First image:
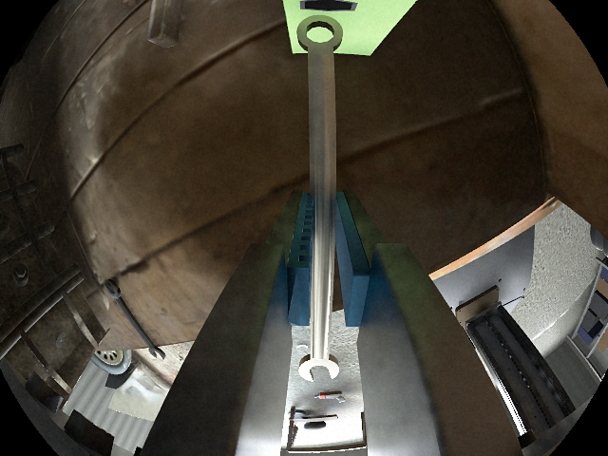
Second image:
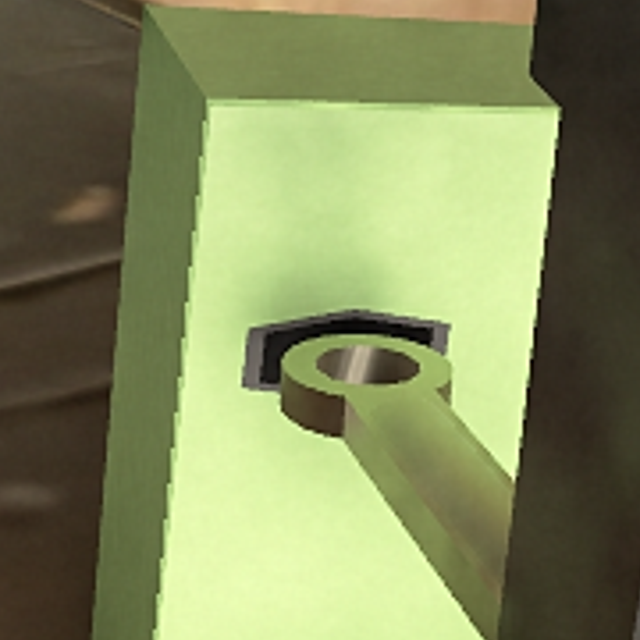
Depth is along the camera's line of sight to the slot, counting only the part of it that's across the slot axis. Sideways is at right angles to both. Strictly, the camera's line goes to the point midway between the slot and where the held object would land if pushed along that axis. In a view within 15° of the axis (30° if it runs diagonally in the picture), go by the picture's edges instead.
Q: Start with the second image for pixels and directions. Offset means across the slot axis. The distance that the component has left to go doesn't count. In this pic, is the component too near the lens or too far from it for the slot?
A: Too near
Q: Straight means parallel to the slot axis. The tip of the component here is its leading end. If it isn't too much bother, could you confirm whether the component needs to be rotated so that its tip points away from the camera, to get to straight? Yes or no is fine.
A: No
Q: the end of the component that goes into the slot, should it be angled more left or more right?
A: right
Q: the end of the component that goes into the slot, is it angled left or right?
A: left
